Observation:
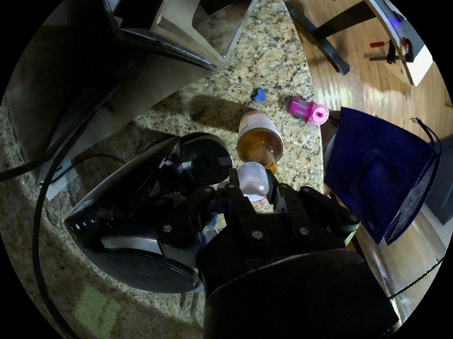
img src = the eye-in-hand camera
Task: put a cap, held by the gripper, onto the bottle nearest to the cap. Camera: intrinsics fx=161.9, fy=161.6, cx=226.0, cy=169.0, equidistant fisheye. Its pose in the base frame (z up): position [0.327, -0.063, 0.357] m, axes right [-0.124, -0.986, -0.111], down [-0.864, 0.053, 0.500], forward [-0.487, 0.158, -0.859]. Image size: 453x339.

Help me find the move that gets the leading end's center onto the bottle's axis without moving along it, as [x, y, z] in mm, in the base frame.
[-0.7, -16.0, 0.0]
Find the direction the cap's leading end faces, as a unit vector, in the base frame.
[0.10, 0.04, -0.99]
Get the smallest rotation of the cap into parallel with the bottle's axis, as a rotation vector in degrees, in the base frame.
[-2, 6, 0]
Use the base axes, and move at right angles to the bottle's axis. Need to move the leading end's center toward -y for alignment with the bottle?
Yes
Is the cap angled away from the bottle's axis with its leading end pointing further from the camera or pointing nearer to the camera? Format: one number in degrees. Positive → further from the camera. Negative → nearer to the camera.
-6.0
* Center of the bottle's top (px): [265, 169]
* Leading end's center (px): [251, 174]
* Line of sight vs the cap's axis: 37.5 degrees
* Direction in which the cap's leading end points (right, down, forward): [0.06, -0.58, 0.81]
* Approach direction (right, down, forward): [0.11, -0.50, 0.86]
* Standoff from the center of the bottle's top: 10.0 mm
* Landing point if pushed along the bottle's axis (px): [250, 169]
